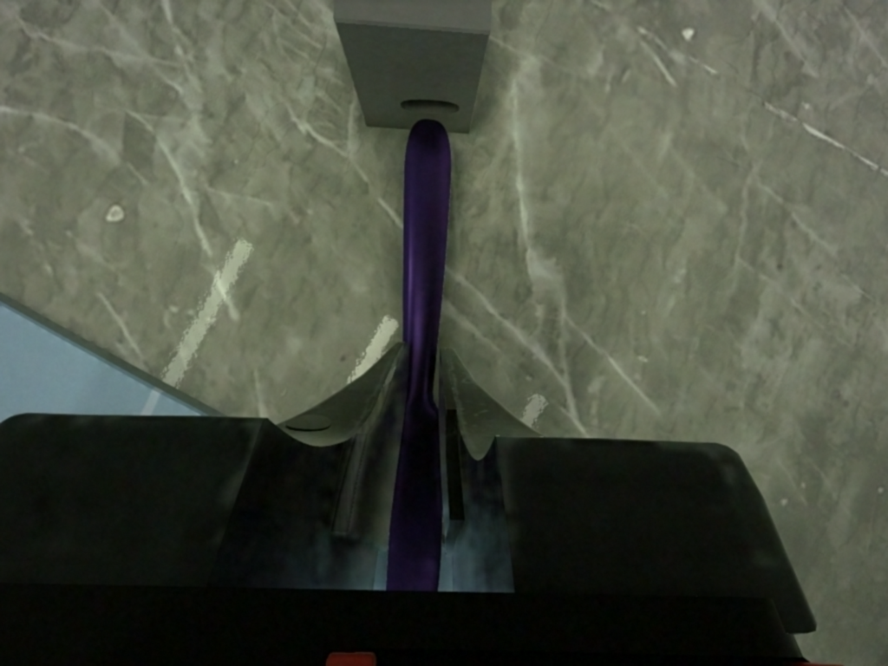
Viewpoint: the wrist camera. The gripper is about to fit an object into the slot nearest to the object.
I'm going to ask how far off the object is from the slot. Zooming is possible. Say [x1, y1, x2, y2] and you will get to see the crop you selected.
[260, 30, 540, 310]
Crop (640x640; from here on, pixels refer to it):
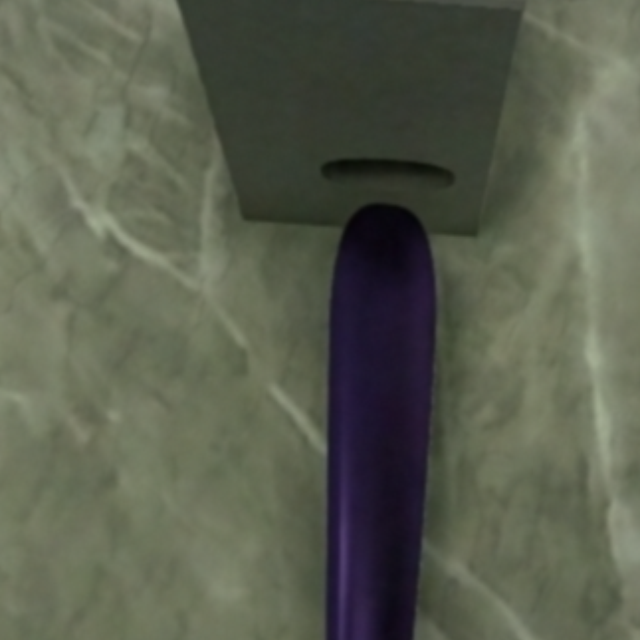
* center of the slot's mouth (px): [388, 175]
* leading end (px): [385, 206]
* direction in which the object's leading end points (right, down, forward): [0.04, -1.00, 0.03]
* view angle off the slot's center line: 61.4 degrees
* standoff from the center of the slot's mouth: 7.5 mm
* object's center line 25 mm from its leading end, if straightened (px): [377, 360]
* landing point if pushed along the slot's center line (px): [388, 160]
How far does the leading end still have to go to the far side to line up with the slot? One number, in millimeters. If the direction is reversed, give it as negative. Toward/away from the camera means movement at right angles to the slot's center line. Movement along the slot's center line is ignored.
4.5
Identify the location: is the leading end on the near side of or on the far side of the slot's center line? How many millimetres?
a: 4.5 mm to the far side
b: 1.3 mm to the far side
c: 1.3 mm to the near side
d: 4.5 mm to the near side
d
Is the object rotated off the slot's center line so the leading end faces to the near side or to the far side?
far side
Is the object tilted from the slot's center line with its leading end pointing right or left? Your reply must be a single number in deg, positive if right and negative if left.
-0.5
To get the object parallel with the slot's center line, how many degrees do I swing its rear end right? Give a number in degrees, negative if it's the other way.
-0.5
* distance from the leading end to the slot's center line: 4.5 mm
